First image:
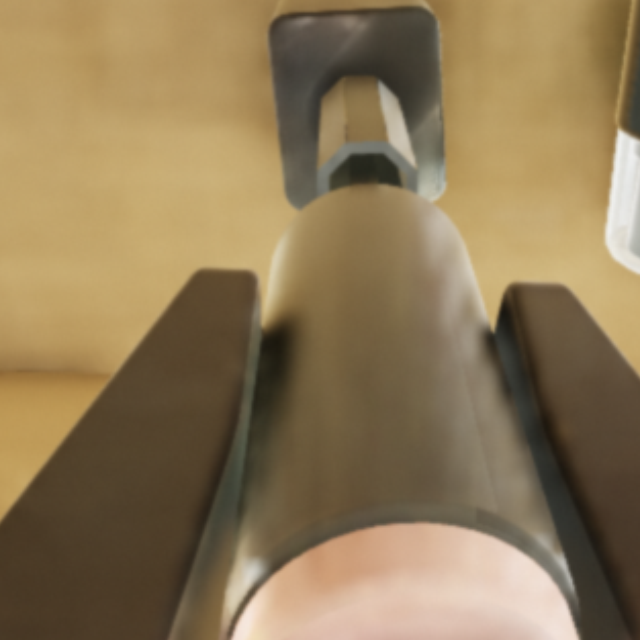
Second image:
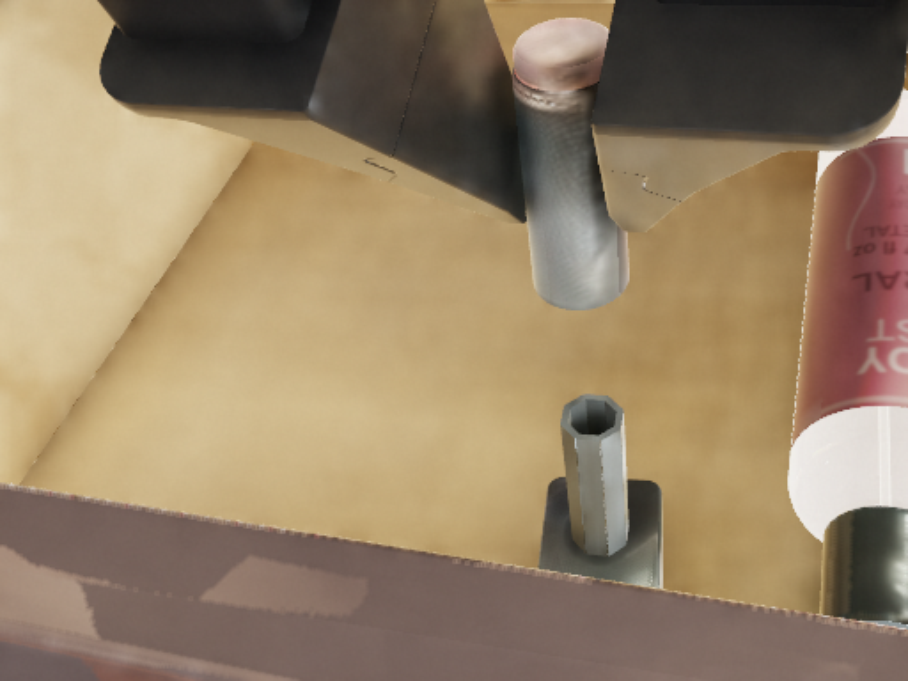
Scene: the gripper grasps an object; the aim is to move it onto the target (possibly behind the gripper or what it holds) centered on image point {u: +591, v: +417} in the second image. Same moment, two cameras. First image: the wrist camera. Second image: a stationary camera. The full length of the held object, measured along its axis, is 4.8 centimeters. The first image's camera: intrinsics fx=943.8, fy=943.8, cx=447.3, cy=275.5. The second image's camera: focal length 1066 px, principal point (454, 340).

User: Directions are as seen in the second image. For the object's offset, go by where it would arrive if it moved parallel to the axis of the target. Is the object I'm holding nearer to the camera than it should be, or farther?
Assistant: It's farther than it should be.

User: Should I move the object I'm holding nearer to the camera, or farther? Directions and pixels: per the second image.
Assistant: I should move it nearer.

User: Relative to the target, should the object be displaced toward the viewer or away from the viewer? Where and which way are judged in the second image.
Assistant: Toward the viewer
